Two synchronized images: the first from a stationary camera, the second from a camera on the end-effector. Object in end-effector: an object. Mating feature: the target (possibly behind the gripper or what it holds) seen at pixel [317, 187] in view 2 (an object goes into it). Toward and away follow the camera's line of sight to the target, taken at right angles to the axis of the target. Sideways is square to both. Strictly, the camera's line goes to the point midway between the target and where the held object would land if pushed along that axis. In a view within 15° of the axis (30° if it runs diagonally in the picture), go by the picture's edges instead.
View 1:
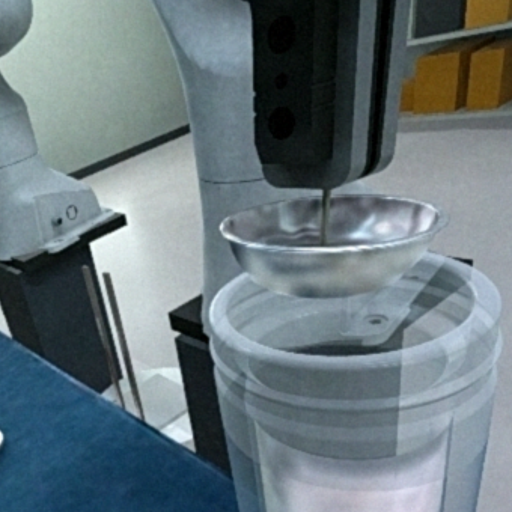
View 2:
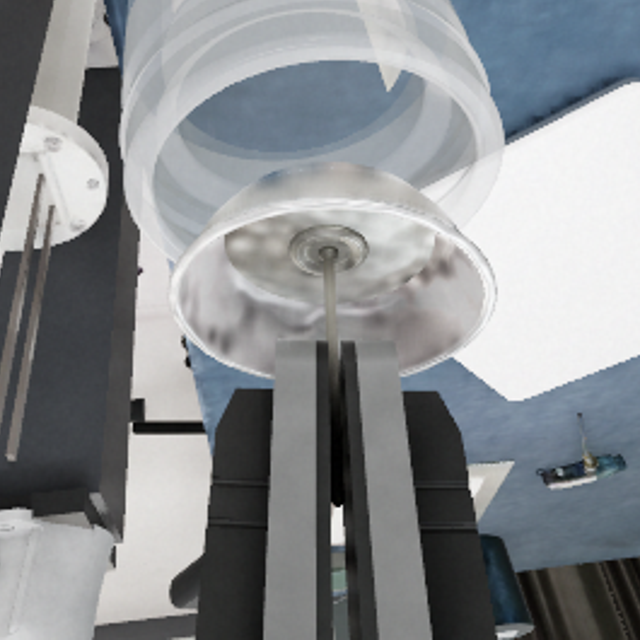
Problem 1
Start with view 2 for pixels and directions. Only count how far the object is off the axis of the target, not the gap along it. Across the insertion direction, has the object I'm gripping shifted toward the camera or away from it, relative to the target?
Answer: It has shifted away from the camera.

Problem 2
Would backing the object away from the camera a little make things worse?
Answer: Yes

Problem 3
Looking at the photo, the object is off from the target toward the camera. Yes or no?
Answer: No

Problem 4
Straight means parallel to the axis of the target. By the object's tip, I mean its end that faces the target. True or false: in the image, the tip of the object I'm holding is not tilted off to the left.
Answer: True

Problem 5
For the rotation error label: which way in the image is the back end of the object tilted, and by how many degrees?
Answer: Left, 7°

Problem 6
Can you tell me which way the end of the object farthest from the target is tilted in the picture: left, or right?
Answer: Left

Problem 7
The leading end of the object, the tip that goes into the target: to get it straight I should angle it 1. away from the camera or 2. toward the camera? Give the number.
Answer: 2

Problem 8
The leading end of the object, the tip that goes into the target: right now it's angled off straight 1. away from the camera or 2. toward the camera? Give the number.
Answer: 1

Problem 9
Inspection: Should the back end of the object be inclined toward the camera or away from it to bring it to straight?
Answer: The back end should be inclined 2° away from the camera.
